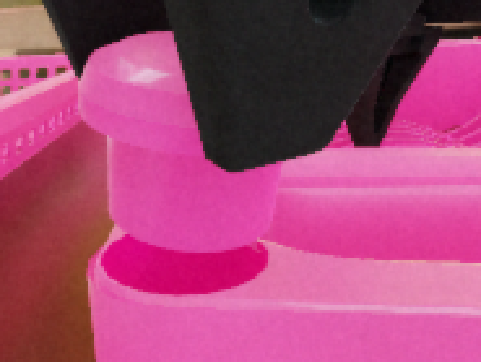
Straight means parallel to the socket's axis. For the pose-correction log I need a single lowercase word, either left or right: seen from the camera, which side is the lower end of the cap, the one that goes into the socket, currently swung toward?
left

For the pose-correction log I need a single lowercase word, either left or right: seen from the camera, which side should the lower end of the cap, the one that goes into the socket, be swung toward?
right

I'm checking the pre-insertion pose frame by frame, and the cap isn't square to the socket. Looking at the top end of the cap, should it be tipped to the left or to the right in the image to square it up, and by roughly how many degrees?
To the left, about 5.8°

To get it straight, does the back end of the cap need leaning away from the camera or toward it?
Away from the camera

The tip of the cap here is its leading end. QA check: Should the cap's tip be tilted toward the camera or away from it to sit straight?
The tip should be tilted 9.2° toward the camera.

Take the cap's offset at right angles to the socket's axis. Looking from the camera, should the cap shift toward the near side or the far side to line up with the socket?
Far side

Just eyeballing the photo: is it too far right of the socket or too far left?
It's too far right.
